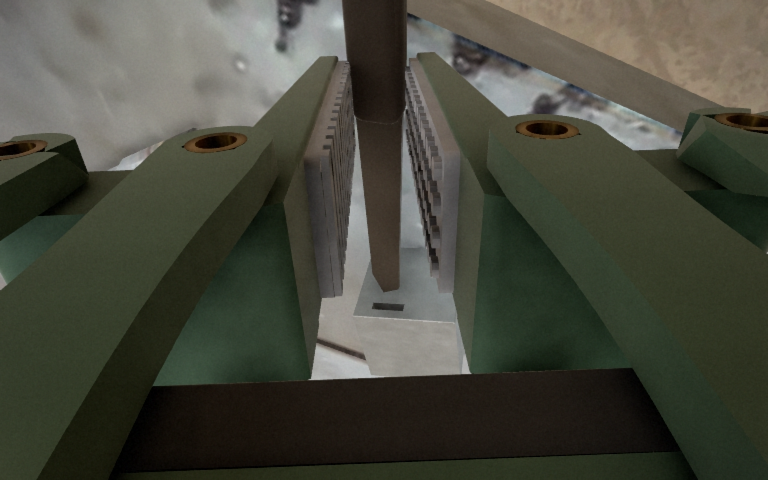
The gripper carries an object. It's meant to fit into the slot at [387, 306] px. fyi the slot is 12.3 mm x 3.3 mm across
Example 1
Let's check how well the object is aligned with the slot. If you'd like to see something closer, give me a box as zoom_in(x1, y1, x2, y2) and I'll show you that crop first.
zoom_in(330, 210, 450, 330)
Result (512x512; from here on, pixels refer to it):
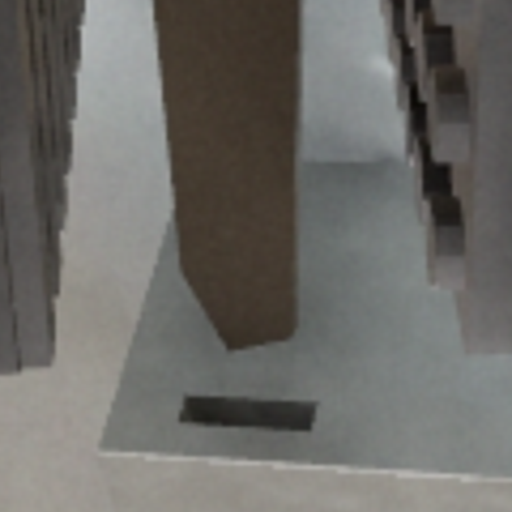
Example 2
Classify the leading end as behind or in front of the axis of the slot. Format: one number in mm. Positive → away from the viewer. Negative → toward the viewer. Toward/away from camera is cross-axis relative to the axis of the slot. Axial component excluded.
5.4
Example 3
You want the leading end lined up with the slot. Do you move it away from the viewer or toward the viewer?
Toward
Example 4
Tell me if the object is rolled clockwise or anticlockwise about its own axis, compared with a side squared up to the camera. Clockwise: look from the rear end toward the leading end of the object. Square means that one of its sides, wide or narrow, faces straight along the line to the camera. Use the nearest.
Clockwise
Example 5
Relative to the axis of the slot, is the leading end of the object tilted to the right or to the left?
Left
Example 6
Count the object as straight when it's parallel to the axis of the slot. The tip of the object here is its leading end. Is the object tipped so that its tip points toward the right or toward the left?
Its tip points toward the left.
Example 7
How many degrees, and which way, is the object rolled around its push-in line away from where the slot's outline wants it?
6° clockwise.
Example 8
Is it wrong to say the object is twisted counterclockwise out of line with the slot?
Yes
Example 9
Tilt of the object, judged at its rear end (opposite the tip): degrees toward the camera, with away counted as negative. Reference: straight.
5°
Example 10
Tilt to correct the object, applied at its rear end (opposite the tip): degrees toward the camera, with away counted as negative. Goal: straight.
-5°
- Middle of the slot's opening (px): (247, 413)
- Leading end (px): (239, 347)
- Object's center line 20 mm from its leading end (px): (233, 199)
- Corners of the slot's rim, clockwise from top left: (185, 394), (318, 402), (311, 431), (177, 423)
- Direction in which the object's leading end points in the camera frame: [0.03, 0.69, 0.72]
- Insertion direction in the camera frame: [0.15, 0.73, 0.66]
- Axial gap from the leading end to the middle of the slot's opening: 2.7 mm
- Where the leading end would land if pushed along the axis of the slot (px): (244, 366)
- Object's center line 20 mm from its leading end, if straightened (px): (203, 189)
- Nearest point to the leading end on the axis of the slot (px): (242, 393)
